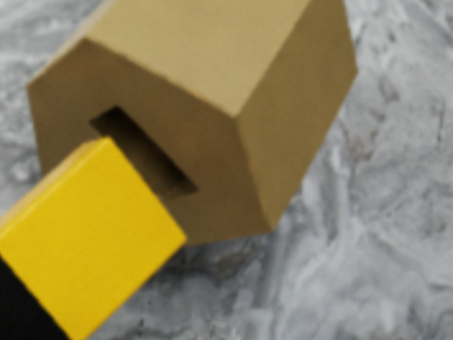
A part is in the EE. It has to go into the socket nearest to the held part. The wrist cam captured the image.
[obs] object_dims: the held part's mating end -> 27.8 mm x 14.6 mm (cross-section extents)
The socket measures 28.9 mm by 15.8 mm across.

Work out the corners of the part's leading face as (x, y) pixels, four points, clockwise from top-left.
(83, 142), (109, 134), (190, 239), (159, 237)
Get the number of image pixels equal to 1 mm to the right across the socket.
4.1
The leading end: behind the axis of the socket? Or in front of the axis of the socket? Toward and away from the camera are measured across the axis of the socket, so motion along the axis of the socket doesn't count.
in front
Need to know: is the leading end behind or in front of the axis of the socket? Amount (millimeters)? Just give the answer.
16 mm in front
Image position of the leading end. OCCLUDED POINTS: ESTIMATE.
(136, 189)
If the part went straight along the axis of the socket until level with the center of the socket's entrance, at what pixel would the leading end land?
(176, 134)
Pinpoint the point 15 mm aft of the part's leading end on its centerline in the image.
(86, 236)
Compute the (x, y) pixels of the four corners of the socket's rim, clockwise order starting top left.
(87, 122), (117, 104), (200, 190), (165, 201)
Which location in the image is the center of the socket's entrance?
(143, 155)
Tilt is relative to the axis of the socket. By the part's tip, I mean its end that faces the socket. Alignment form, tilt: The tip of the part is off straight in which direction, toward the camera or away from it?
The tip is off straight by 7.1° toward the camera.
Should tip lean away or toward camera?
away
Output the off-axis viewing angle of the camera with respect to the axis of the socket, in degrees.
59.8
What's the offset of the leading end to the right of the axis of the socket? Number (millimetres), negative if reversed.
3
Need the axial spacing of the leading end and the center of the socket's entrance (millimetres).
17
